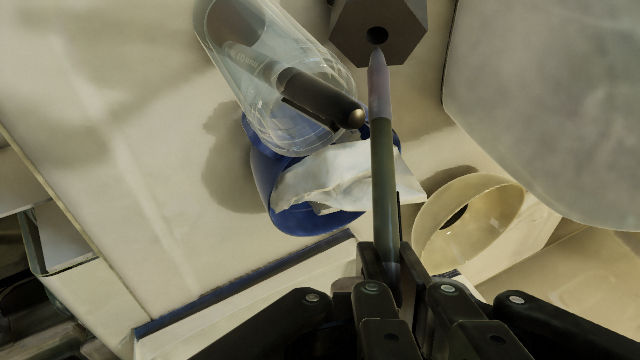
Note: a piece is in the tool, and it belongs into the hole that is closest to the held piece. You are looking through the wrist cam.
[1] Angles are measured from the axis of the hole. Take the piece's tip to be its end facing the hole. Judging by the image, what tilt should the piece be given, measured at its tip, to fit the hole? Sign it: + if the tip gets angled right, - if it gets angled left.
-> 3.5°
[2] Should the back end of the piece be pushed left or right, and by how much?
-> Left, 3.5°
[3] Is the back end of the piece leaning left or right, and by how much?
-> Right, 3.5°
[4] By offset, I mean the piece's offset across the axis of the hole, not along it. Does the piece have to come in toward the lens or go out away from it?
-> out
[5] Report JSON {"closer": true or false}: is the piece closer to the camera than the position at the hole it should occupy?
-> {"closer": true}
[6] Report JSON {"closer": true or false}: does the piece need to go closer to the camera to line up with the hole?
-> {"closer": false}
